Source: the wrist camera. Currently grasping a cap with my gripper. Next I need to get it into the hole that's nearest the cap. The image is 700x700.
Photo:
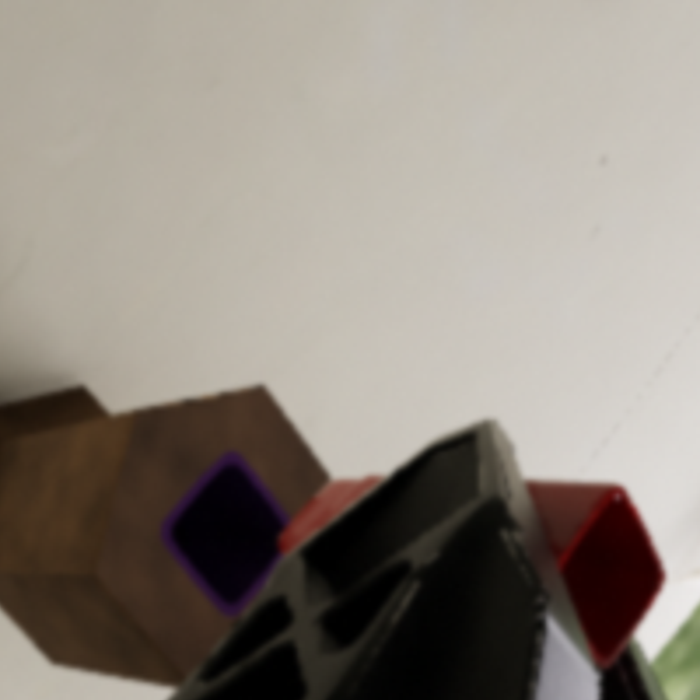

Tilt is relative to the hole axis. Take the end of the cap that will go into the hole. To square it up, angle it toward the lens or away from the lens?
Toward the lens
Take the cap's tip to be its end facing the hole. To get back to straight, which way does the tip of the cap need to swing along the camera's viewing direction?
Toward the camera
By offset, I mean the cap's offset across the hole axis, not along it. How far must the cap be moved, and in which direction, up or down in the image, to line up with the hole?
1 mm up
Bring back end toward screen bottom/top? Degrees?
Toward screen top, 4.8°
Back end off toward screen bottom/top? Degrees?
Toward screen bottom, 4.8°
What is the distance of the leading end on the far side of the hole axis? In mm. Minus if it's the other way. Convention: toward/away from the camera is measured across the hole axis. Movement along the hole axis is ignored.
-1
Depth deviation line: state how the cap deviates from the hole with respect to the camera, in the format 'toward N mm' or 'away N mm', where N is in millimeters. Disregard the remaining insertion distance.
toward 1 mm
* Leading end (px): (327, 544)
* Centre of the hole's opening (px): (231, 533)
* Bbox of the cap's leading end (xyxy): [266, 471, 383, 616]
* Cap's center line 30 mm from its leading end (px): (561, 571)
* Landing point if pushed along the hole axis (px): (222, 546)
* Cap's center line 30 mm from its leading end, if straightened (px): (576, 538)
